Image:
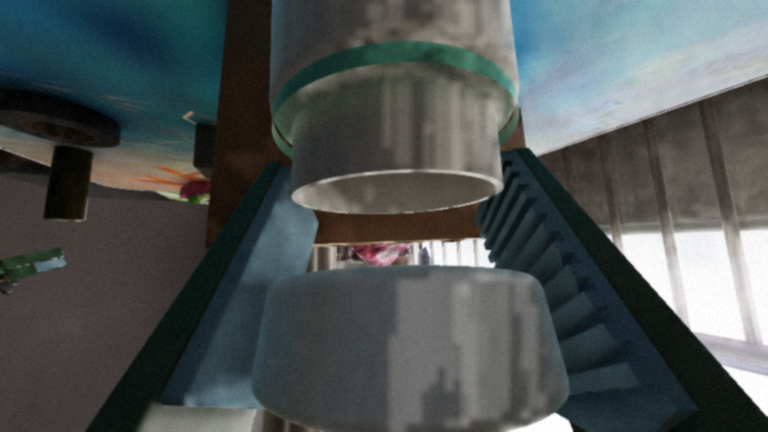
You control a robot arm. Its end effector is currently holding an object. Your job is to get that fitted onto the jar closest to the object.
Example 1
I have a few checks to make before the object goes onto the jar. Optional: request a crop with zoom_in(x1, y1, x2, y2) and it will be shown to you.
zoom_in(170, 22, 580, 432)
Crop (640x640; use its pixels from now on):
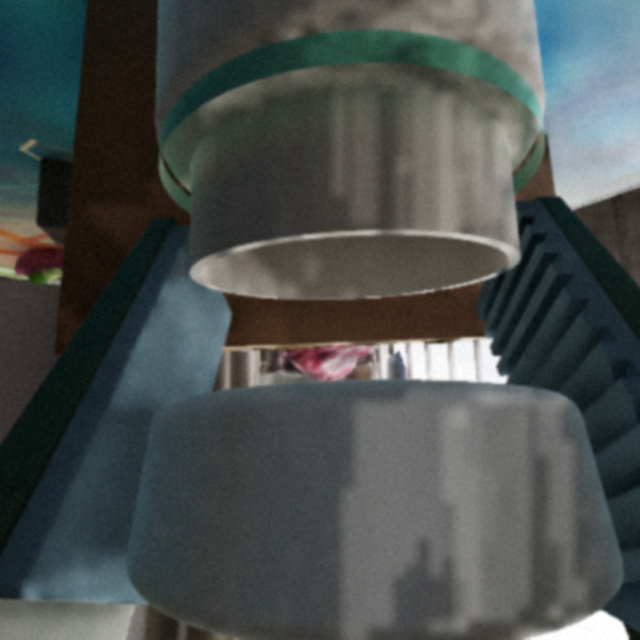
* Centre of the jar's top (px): (351, 279)
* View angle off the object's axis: 84°
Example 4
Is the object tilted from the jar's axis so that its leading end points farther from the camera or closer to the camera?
Farther
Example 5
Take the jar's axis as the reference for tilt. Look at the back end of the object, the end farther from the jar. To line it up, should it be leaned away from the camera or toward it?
Away
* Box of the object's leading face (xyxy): [157, 374, 574, 425]
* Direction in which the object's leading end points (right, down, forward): [-0.01, -0.92, 0.39]
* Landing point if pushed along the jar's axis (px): (352, 279)
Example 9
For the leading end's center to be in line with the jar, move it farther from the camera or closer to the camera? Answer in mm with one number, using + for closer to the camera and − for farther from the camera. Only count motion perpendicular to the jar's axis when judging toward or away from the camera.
0.3
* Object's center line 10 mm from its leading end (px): (361, 494)
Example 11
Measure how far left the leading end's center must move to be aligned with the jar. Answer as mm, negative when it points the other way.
0.2
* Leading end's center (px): (358, 412)
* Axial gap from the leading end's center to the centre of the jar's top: 18.5 mm
